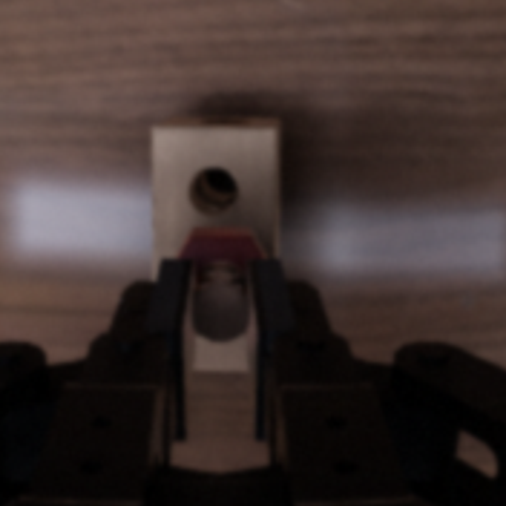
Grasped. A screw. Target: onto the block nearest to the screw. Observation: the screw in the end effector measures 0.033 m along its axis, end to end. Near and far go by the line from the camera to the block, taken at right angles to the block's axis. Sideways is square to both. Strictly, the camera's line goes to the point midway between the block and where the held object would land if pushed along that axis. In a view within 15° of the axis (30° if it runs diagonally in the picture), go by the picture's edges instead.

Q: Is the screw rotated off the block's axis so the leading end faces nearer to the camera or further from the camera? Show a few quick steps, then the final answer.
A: If it were straight, the screw would be seen about 17° from end-on
It's seen about 14° from end-on
Its rear end leans 17 - 14 = 3° nearer to the camera, so its leading end points further from the camera
Final answer: further
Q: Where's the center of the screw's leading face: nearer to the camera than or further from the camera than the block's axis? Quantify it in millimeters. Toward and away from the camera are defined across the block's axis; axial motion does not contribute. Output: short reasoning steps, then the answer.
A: Leading end at [221, 273], block at [213, 254]
Gap along the axis ≈ 2.9 mm
Pushed straight on, it lands at [222, 270]
Its miss has a component of 11.9 px further from the camera
Scale that way ≈ 4.02 px/mm
Offset = 11.9 / 4.02 = 3.0 mm
Final answer: 3.0 mm further
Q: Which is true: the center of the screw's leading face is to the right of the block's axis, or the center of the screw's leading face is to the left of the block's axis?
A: right
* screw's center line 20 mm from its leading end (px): [220, 296]
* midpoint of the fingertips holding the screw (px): [220, 315]
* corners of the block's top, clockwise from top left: [150, 125], [277, 126], [274, 374], [154, 369]
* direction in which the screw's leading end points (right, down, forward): [0.00, -0.06, 1.00]
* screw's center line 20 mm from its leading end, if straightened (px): [211, 299]
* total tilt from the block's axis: 6 degrees
